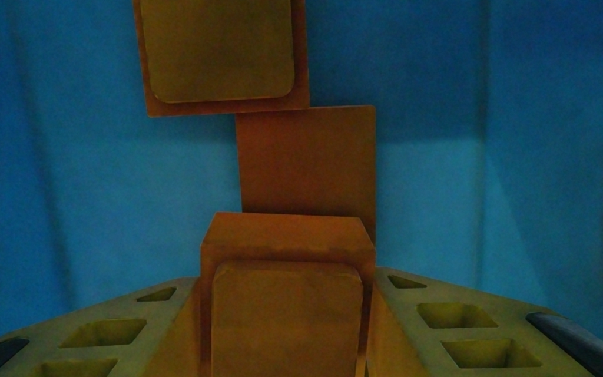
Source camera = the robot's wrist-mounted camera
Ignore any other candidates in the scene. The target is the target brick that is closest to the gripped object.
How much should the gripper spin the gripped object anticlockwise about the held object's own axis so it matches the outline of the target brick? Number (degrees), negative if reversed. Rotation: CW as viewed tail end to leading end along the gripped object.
5

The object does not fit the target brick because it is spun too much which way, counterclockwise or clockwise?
clockwise

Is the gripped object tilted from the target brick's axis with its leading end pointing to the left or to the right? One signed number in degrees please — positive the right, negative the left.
-1

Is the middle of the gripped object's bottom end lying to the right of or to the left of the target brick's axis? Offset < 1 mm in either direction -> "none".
Left

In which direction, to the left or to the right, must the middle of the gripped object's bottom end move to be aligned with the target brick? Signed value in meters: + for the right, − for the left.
0.0060

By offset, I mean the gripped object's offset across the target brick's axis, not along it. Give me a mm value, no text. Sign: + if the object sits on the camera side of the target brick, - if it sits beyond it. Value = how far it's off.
-6.0

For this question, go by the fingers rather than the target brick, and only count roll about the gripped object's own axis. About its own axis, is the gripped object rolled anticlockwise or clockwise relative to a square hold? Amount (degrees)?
5 degrees clockwise

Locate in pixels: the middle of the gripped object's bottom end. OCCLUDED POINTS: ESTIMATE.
(285, 281)

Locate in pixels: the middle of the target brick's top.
(310, 242)

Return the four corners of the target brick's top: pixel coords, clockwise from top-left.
(233, 111), (376, 105), (376, 356), (252, 362)

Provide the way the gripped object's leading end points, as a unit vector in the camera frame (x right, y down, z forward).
[-0.04, -0.25, 0.97]

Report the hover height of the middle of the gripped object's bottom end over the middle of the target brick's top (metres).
0.0086

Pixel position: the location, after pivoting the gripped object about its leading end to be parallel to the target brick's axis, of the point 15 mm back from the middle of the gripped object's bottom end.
(283, 314)

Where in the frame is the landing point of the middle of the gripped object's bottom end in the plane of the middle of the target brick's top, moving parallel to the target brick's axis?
(285, 265)
